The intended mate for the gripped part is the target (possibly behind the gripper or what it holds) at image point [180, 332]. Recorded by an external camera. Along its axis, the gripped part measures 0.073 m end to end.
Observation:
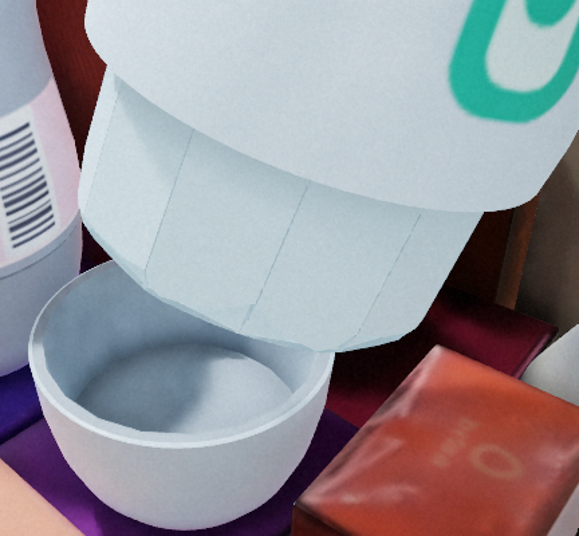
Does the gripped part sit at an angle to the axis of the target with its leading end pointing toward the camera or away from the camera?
toward
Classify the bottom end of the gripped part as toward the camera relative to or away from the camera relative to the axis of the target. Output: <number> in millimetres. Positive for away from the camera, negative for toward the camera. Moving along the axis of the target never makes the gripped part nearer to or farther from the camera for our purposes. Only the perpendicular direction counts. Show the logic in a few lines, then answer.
Leading end at (251, 235), target at (180, 332)
Gap along the axis ≈ 36.7 mm
Pushed straight in, it lands at (248, 437)
Its miss has a component of 104.7 px toward the camera
Scale that way ≈ 4.2 px/mm
Offset = 104.7 / 4.2 = 24.9 mm
Answer: -24.9
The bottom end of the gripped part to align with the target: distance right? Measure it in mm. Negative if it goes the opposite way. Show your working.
Leading end at (251, 235), target at (180, 332)
Gap along the axis ≈ 36.7 mm
Pushed straight in, it lands at (248, 437)
Its miss has a component of 65.6 px right
Scale that way ≈ 6.13 px/mm
Offset = 65.6 / 6.13 = 10.7 mm
Answer: -10.7
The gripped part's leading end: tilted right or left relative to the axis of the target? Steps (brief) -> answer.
Leading end at (251, 235)
30 mm back along its center line: (344, 10)
If it were straight, that would be at (255, 3)
The difference has a component of 90.6 px right
At about 9.29 px/mm, that's 90.6 / 9.29 = 9.8 mm
Its rear end leans asin(9.8 / 30) = 19° that way, so its leading end points left
Answer: left
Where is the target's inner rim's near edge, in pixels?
(177, 434)
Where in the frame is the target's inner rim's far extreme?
(182, 253)
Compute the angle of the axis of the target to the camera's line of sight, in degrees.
50°
